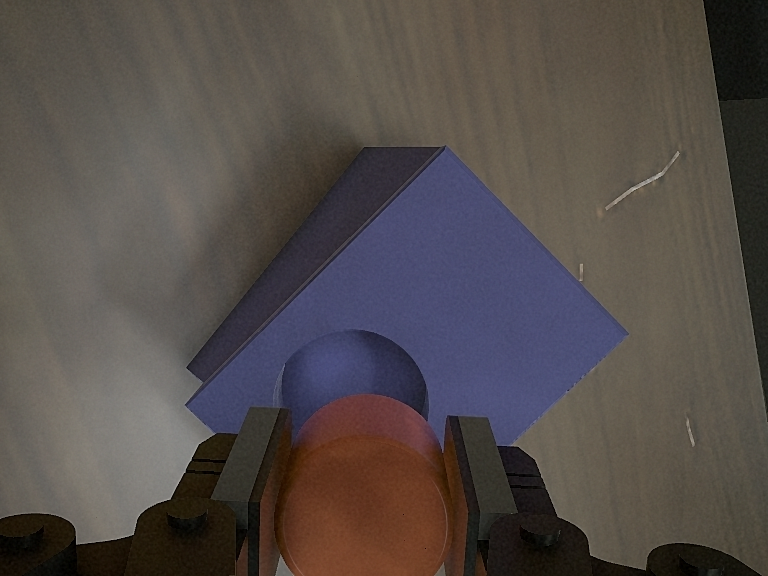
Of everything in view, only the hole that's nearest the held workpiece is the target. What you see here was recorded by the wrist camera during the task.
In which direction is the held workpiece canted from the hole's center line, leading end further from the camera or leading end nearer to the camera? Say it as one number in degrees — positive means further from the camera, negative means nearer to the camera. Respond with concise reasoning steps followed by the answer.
If it were straight, the held workpiece would be seen about 19° from end-on
It's seen about 20° from end-on
Its back end leans 20 - 19 = 1° further from the camera, so its leading end points nearer to the camera
So: -1

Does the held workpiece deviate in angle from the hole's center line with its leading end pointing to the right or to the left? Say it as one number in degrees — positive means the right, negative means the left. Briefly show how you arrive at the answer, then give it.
Leading end at (366, 469)
20 mm back along its center line: (364, 514)
If it were straight, that would be at (363, 512)
The difference has a component of 1.4 px to the right
At about 6.51 px/mm, that's 1.4 / 6.51 = 0.2 mm
Its back end leans asin(0.2 / 20) = 1° that way, so its leading end points to the left
So: -1

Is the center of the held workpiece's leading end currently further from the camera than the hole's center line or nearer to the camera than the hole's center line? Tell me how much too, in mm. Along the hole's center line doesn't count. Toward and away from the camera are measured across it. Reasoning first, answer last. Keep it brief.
Leading end at (366, 469), hole at (350, 406)
Gap along the axis ≈ 31.0 mm
Pushed straight in, it lands at (370, 420)
Its miss has a component of 11.9 px further from the camera
Scale that way ≈ 4.66 px/mm
Offset = 11.9 / 4.66 = 2.6 mm
So: Further, 2.6 mm

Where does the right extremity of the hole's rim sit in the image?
(428, 415)

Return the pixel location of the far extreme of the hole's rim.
(342, 480)

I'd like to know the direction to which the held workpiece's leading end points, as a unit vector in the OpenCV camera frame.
[0.00, -0.15, 0.99]

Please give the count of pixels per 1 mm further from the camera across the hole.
4.7
